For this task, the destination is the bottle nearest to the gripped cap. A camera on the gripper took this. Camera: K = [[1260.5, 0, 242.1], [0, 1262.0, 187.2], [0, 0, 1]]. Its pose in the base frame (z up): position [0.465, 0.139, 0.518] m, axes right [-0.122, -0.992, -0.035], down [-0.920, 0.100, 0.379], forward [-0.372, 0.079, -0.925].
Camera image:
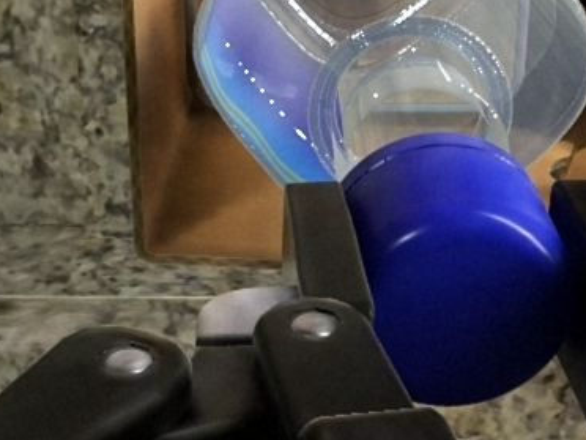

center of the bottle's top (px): (422, 161)
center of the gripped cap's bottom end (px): (431, 231)
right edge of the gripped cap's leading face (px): (540, 201)
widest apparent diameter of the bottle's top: 177 px
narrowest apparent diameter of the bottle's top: 161 px
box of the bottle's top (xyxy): [335, 77, 510, 240]
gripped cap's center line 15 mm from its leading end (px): (451, 289)
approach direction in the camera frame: [0.04, -0.38, 0.92]
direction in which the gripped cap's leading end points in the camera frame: [-0.03, -0.46, 0.89]
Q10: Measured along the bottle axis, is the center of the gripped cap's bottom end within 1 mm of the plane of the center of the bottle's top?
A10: no
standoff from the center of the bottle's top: 11.2 mm
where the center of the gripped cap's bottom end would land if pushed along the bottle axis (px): (423, 199)
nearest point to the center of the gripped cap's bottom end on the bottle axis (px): (430, 190)
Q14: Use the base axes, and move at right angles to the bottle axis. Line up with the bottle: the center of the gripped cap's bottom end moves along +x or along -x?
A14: +x
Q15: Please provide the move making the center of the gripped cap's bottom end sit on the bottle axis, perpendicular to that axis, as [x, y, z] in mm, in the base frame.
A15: [6.1, -0.2, 0.0]
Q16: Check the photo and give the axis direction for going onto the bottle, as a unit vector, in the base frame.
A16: [0.00, 0.00, -1.00]
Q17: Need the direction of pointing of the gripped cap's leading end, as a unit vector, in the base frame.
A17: [0.10, 0.05, -0.99]
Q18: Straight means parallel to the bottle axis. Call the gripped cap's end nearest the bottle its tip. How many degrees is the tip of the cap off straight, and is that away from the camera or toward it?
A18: 6°, toward the camera
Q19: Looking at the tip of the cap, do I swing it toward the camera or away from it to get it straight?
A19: Away
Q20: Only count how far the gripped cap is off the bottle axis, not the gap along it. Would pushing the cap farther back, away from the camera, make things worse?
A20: Yes
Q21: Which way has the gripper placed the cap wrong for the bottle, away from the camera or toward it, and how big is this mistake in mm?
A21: Away from the camera, 5.9 mm.
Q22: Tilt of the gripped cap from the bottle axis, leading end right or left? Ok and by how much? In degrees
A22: 2 deg left
